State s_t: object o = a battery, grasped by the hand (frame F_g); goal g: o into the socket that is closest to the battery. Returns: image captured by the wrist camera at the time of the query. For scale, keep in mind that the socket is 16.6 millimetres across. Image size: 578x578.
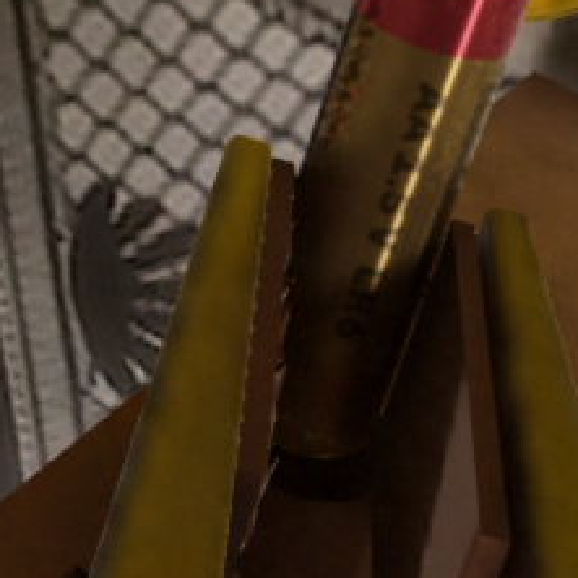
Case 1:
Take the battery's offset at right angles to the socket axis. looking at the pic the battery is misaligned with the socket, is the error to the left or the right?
to the left

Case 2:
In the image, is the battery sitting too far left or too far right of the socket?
Left

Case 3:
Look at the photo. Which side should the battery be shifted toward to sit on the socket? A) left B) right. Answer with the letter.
B

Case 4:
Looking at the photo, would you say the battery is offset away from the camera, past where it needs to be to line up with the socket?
No

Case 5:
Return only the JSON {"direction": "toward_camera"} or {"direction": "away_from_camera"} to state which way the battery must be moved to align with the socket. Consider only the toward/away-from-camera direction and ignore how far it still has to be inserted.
{"direction": "away_from_camera"}

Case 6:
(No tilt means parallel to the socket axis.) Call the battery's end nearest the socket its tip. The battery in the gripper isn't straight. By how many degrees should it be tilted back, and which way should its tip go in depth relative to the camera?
9°, tip away from the camera
